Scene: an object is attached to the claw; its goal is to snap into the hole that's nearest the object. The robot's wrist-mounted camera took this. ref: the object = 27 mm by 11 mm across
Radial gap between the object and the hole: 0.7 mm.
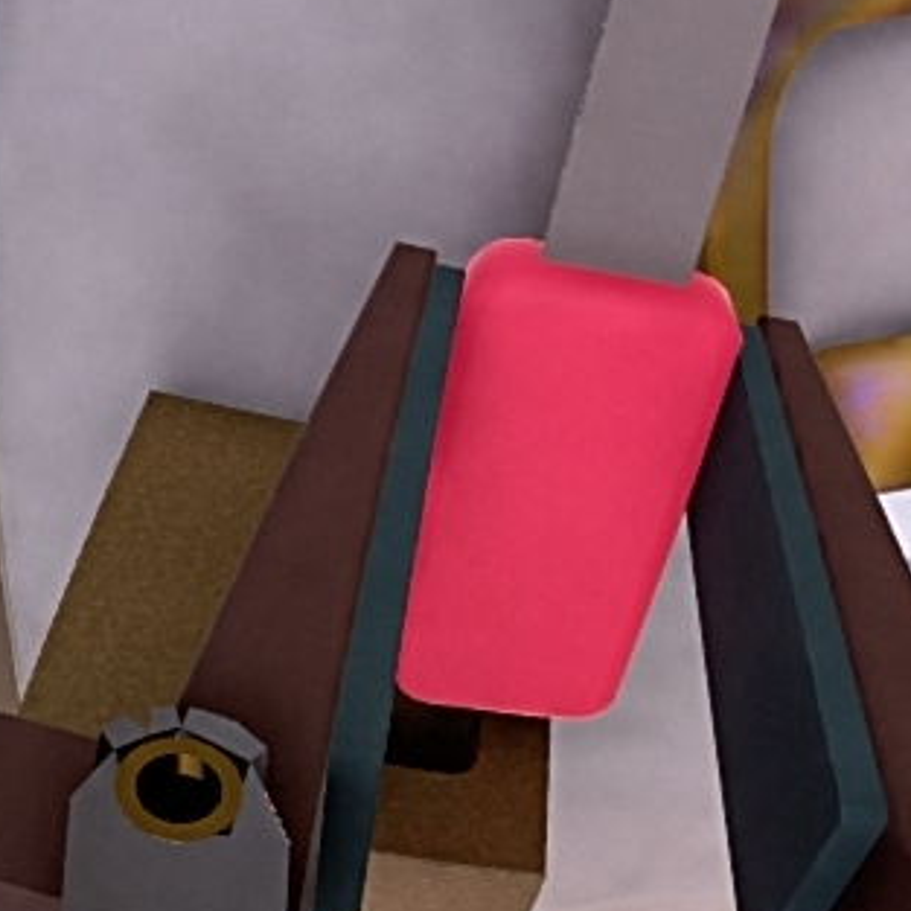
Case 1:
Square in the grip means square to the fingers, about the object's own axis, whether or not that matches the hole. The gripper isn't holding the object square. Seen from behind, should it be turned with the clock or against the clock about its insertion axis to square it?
It should be turned with the clock.
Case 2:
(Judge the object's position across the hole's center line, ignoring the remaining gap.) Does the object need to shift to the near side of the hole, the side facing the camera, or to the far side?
near
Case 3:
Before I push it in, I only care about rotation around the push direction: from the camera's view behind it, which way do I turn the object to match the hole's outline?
Clockwise
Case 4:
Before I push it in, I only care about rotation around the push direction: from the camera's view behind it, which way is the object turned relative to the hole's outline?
Counterclockwise
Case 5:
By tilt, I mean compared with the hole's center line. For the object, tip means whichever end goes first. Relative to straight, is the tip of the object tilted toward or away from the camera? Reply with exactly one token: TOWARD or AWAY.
TOWARD
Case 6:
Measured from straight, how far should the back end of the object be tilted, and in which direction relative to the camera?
8.8°, toward the camera
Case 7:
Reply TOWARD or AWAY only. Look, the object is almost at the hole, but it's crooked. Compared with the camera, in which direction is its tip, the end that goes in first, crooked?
TOWARD
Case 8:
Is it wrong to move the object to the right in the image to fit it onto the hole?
Yes
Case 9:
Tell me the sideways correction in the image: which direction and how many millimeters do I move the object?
Left, 15.0 mm
